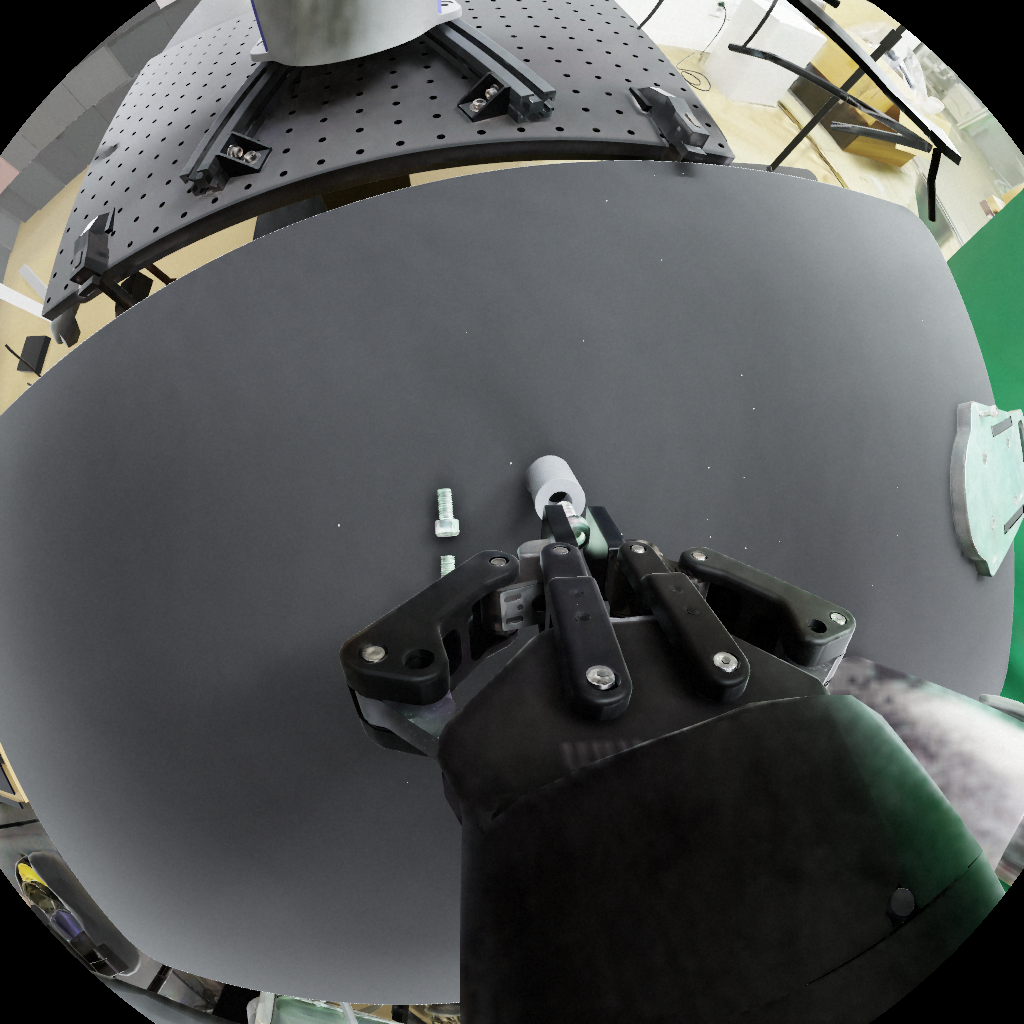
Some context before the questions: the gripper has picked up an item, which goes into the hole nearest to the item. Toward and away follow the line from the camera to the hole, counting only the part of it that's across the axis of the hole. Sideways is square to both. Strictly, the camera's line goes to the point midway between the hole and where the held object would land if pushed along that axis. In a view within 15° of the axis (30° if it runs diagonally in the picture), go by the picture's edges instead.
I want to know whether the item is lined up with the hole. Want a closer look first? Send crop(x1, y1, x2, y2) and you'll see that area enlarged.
crop(490, 460, 590, 560)
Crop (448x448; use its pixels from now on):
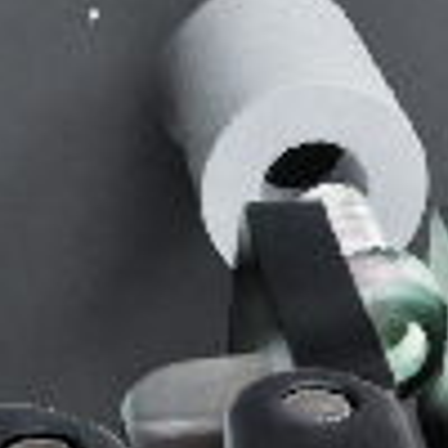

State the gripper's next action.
Tilt the item's rear end 6° closer to the camera, pivoting on its leading end. Move the item 2 mm closer to the camera. Then slide it straight in.

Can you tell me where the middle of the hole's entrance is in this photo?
[315, 192]

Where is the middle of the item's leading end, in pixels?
[329, 219]

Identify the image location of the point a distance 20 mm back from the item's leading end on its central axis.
[379, 326]

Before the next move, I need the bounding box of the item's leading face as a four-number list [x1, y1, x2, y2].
[290, 183, 368, 254]

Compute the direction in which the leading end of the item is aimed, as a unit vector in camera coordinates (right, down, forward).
[-0.11, -0.47, 0.88]

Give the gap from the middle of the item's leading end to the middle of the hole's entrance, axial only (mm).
2 mm

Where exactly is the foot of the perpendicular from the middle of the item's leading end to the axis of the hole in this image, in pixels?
[317, 198]

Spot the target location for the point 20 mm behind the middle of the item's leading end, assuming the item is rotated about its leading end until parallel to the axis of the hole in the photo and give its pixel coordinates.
[366, 308]

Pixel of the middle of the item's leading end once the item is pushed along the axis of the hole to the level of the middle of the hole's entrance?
[327, 213]
